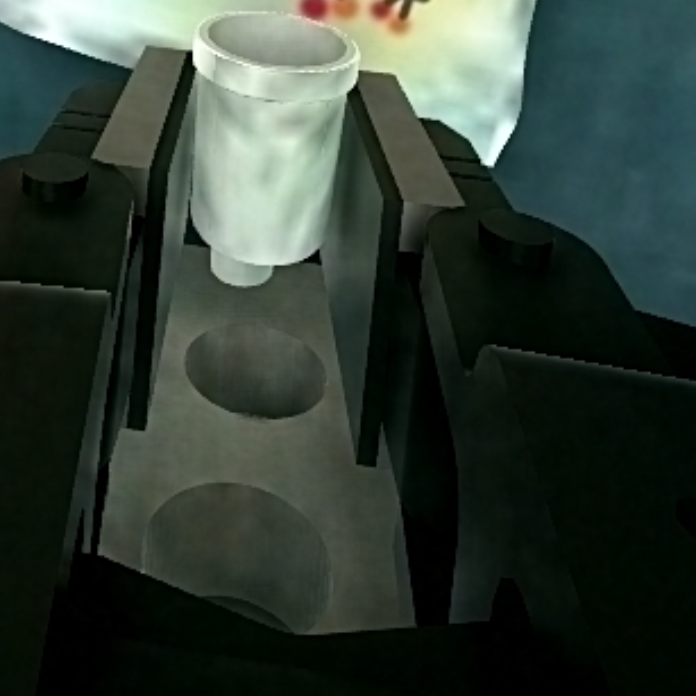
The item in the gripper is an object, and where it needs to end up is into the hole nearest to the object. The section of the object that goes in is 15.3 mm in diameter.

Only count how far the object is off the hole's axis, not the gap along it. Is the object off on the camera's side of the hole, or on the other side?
the other side
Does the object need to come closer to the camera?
Yes.
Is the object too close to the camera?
No.
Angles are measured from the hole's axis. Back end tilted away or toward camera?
toward
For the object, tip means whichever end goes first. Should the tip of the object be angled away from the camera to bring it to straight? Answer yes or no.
no
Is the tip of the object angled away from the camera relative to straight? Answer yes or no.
yes
